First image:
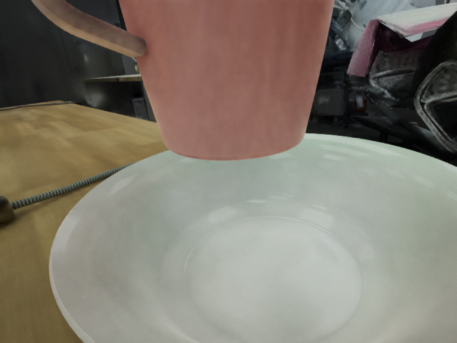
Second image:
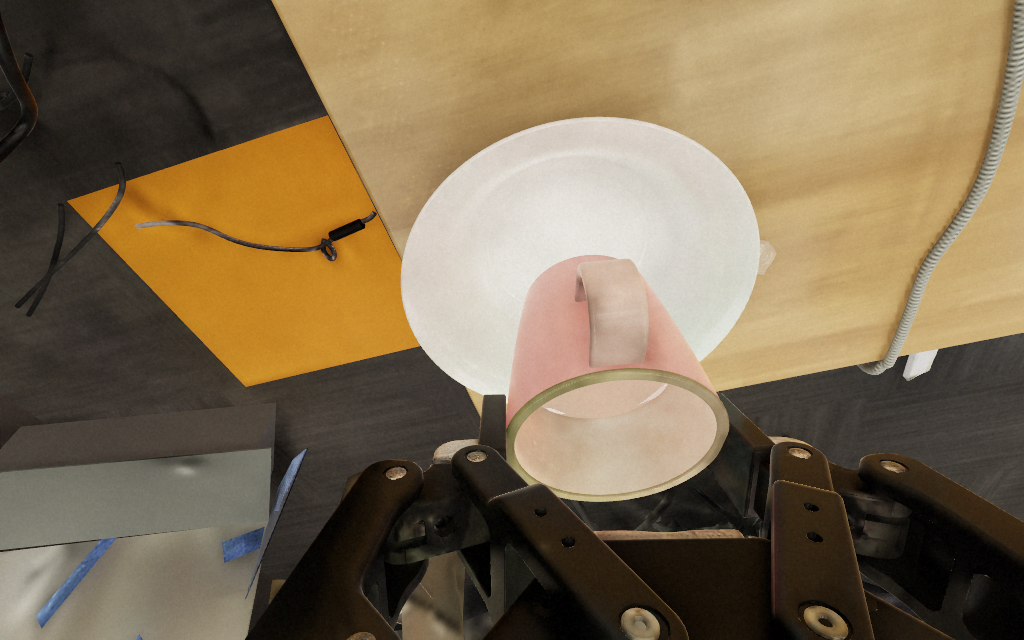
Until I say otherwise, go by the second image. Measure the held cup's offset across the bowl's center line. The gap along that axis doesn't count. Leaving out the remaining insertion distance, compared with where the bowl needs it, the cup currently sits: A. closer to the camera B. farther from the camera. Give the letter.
A
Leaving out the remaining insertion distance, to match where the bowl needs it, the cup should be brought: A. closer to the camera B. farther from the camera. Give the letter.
B
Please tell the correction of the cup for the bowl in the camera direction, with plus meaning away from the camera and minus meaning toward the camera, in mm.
+14 mm
